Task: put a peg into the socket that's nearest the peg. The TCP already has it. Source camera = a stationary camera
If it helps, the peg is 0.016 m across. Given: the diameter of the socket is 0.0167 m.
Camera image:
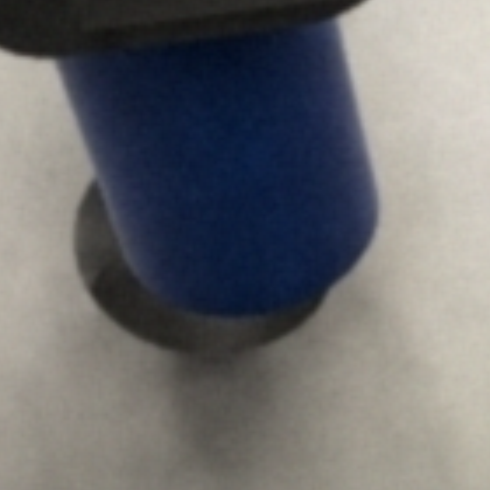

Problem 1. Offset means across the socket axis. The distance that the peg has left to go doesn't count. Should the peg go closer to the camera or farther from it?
Farther

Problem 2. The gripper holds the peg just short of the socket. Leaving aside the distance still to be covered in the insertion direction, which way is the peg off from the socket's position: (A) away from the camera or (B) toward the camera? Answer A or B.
B

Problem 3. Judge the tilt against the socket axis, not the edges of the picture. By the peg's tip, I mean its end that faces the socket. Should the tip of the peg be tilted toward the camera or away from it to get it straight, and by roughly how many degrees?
Away from the camera, 10°

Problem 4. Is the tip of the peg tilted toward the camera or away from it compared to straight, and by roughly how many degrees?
Toward the camera, 10°
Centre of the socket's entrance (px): (209, 238)
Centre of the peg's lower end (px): (252, 220)
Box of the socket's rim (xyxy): [75, 129, 340, 354]
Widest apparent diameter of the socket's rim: 266 px
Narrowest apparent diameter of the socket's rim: 224 px
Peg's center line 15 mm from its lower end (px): (205, 61)
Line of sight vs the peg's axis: 40 deg
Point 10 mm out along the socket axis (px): (213, 163)
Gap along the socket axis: 0.007 m
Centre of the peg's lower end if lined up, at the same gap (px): (212, 184)
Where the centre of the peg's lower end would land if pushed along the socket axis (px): (248, 273)
